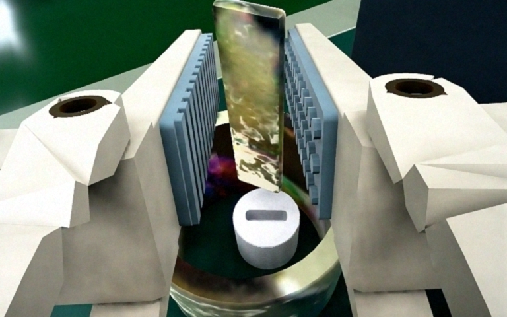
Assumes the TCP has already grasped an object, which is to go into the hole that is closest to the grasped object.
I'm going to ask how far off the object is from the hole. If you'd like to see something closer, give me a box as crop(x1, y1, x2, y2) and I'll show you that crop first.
crop(170, 40, 430, 300)
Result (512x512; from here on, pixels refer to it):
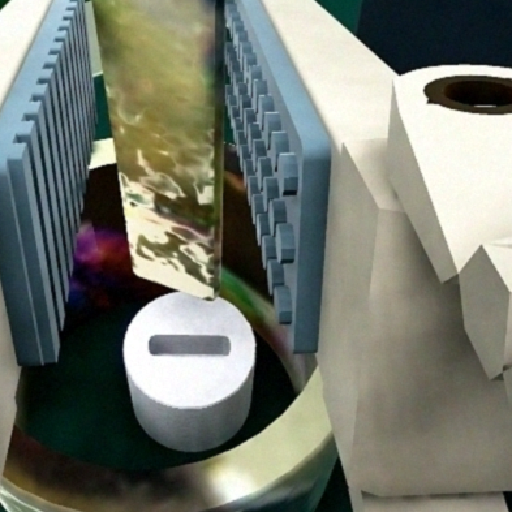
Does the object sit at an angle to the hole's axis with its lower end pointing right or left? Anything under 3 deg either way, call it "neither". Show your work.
Lower end at [176, 282]
50 mm back along its center line: [165, 112]
If it were straight, that would be at [166, 109]
The difference has a component of 1.0 px left
At about 6.27 px/mm, that's 1.0 / 6.27 = 0.2 mm
Its back end leans asin(0.2 / 50) = 0° that way
=> neither
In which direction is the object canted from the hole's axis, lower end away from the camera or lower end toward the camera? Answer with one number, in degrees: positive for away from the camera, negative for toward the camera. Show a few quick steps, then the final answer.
If it were straight, the object would be seen about 33° from end-on
It's seen about 33° from end-on
Its back end leans 33 - 33 = 0°
=> 0
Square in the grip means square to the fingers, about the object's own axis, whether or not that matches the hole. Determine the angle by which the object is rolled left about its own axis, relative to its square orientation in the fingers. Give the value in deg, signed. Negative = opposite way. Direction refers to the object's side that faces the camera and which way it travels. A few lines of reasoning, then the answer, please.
Across its lower end, its midline runs from [136, 268] to [218, 296]
Square in the fingers, that would run from [132, 284] to [222, 279]
So it's rolled about 26° left
=> 26
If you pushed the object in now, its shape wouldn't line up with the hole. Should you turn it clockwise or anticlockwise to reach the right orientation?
Turn it anticlockwise.
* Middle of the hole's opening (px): [189, 345]
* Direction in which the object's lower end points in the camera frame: [0.05, 0.60, 0.80]
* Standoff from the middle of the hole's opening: 29.2 mm
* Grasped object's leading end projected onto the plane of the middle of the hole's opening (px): [181, 347]
